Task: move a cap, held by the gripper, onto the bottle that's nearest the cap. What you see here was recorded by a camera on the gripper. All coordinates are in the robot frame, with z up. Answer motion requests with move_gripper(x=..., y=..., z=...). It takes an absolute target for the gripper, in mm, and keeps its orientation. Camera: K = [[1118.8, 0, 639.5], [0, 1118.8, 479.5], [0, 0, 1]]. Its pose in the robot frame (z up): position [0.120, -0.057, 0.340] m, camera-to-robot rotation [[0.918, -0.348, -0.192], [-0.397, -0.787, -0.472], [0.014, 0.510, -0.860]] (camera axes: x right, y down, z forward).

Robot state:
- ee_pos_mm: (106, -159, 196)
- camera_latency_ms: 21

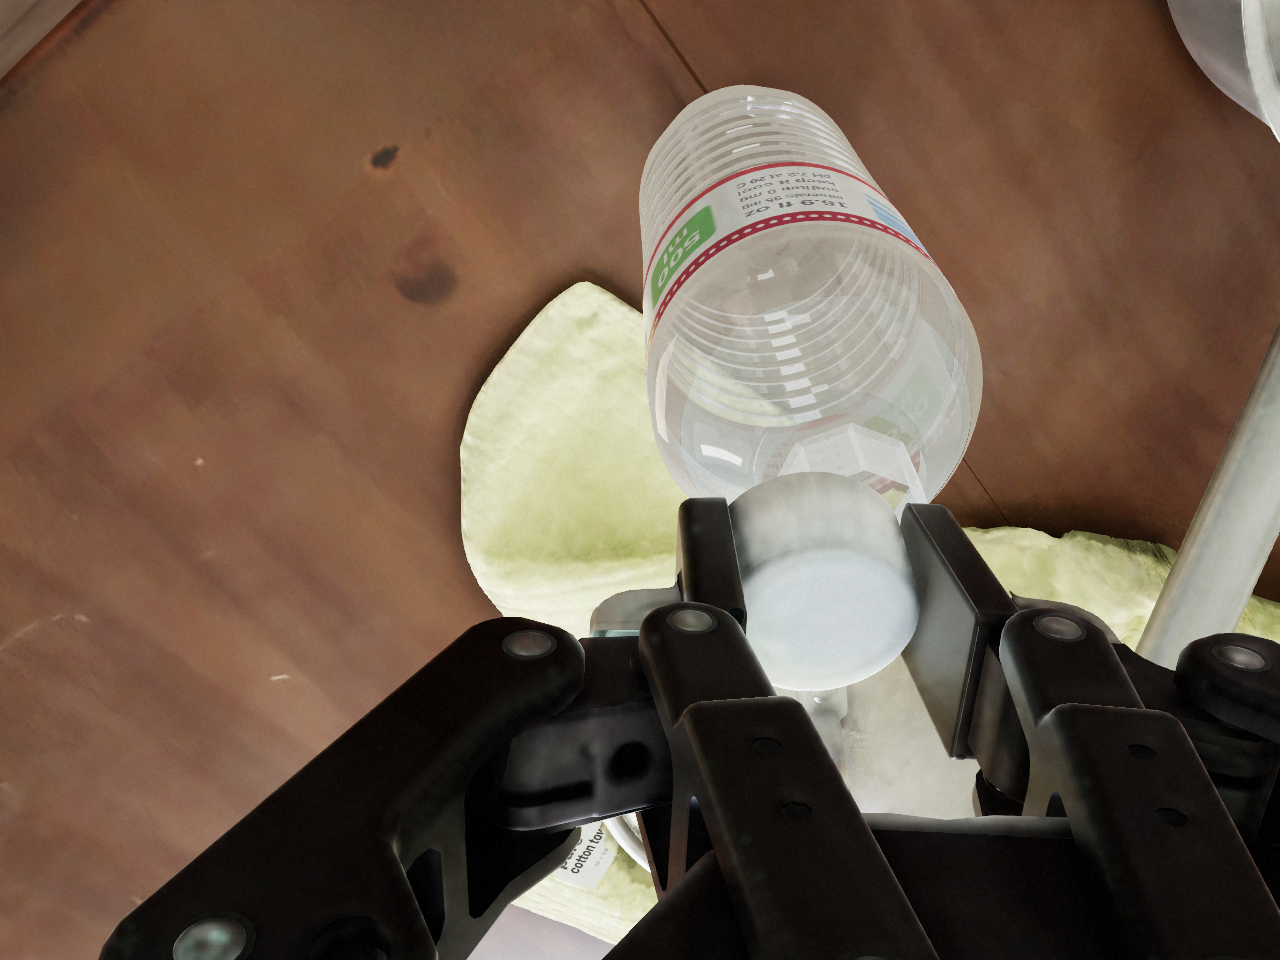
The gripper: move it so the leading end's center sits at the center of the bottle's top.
move_gripper(x=115, y=-162, z=192)
